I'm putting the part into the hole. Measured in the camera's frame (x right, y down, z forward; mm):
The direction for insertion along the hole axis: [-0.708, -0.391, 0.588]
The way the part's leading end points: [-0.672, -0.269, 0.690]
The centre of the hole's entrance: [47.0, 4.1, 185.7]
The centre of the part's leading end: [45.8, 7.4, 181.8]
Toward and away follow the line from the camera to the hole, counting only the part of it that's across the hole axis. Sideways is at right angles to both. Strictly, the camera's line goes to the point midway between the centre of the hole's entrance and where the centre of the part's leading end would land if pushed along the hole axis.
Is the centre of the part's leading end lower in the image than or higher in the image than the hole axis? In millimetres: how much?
lower, 3.1 mm
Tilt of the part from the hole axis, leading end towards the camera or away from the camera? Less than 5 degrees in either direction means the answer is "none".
away
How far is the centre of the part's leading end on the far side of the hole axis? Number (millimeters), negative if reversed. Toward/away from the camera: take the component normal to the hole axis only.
-3.2
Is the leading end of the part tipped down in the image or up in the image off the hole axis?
down
